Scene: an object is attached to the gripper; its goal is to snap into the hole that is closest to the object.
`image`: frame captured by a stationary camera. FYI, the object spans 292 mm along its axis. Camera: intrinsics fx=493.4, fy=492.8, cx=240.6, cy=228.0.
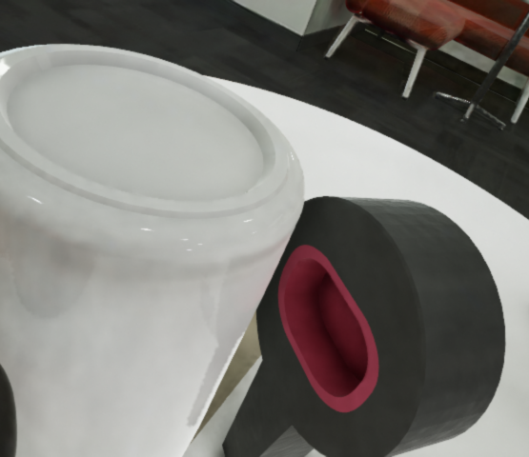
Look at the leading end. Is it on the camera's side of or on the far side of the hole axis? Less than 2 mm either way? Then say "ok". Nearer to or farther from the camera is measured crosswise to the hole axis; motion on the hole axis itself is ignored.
camera's side

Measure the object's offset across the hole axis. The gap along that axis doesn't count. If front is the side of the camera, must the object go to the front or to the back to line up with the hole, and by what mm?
To the back, 15.2 mm.

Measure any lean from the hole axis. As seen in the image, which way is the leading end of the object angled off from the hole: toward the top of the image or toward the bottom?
top

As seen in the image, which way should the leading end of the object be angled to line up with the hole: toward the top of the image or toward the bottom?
bottom

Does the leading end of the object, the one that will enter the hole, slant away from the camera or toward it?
toward

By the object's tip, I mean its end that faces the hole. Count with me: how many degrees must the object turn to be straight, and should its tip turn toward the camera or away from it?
3 degrees, away from the camera.
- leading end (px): (16, 419)
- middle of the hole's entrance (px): (320, 325)
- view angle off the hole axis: 53°
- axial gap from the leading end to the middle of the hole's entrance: 78.9 mm
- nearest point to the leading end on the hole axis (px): (10, 360)
